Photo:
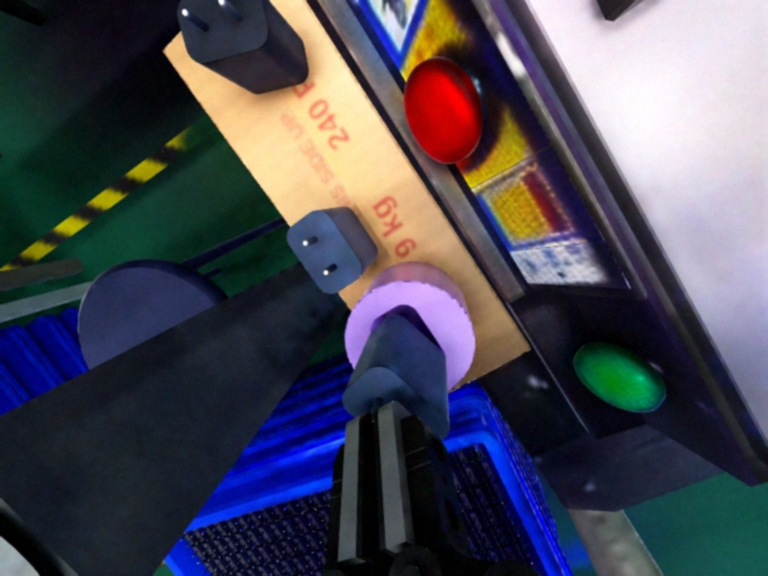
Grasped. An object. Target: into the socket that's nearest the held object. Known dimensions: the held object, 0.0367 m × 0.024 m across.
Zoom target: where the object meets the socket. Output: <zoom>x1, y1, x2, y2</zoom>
<zoom>340, 300, 490, 450</zoom>
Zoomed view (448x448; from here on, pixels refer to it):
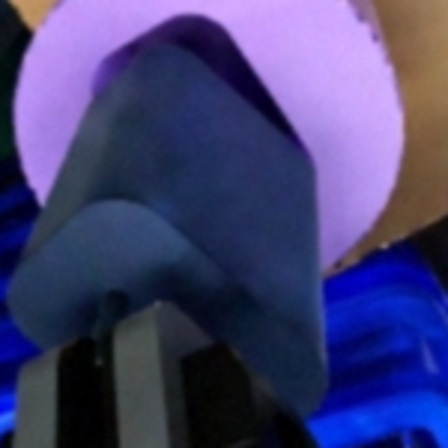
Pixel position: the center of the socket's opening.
(203, 132)
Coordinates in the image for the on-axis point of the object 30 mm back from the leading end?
(180, 255)
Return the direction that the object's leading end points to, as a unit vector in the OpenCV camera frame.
[0.15, -0.30, 0.94]
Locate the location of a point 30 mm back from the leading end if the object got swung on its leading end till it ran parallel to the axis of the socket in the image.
(182, 249)
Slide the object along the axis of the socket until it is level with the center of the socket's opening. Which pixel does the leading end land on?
(199, 147)
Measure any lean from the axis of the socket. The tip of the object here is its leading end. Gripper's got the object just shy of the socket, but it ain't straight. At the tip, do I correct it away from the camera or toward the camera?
Away
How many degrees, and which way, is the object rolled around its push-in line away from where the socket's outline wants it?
14° counterclockwise.
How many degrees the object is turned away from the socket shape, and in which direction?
14° counterclockwise
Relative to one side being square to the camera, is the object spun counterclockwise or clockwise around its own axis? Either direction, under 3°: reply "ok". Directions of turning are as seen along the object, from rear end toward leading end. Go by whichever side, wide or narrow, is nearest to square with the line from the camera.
clockwise
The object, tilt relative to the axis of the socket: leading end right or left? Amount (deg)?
0°
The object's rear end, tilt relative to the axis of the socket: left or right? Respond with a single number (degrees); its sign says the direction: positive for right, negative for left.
0
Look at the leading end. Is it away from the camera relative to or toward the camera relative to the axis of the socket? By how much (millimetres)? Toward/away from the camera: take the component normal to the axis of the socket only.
away, 2.7 mm
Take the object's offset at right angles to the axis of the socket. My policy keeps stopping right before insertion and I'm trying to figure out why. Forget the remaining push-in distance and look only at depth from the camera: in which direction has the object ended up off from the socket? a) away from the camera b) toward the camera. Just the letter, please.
a
